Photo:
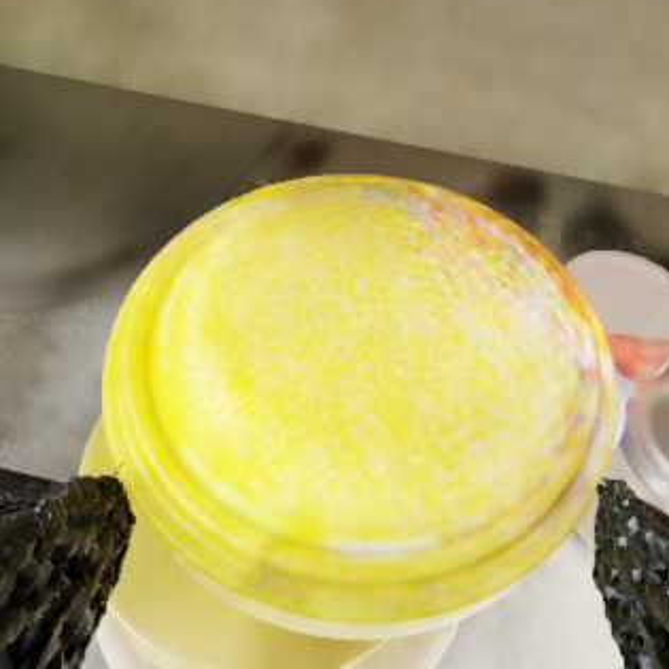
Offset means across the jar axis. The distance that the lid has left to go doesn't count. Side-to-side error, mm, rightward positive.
25.2 mm

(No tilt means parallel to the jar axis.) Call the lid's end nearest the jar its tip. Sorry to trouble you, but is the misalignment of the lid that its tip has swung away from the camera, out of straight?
Yes

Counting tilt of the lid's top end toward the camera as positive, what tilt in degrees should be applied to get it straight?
-4°

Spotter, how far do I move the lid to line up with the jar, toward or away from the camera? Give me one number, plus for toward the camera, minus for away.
+6.4 mm
